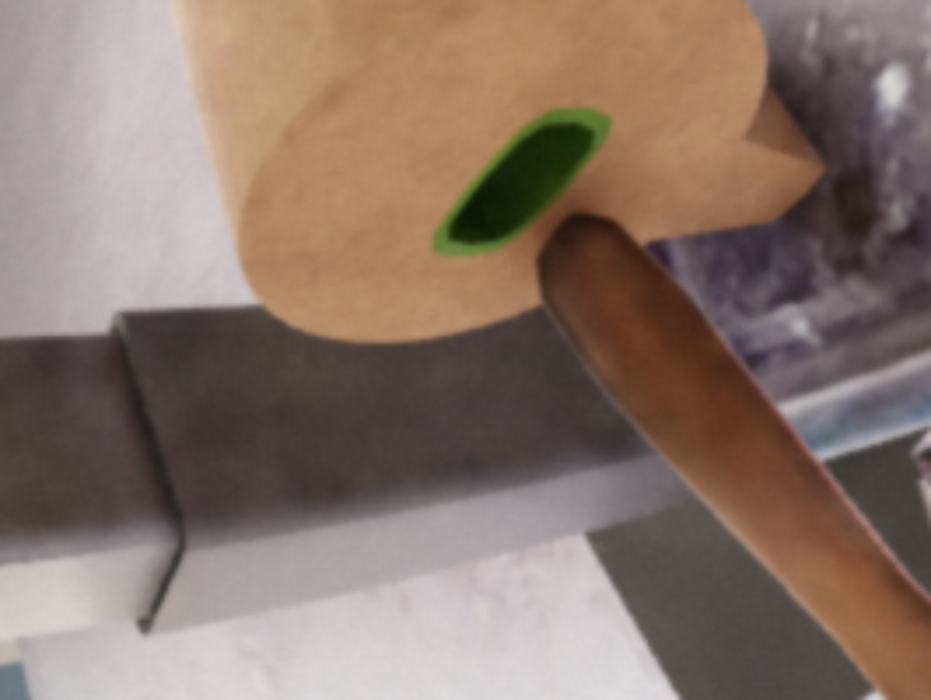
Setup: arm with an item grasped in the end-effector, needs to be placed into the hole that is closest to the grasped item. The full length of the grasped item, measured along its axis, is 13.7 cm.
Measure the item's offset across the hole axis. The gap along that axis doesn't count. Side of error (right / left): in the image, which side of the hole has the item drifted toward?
Right
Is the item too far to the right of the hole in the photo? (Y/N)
Y
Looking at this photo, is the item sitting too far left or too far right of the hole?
It's sitting too far right.
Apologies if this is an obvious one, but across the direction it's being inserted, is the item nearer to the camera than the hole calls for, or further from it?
further
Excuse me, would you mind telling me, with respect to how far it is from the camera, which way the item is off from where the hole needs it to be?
Too far from the camera
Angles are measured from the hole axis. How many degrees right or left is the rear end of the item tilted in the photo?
10° right.
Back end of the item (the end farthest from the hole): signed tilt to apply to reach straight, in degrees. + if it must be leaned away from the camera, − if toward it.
-3°
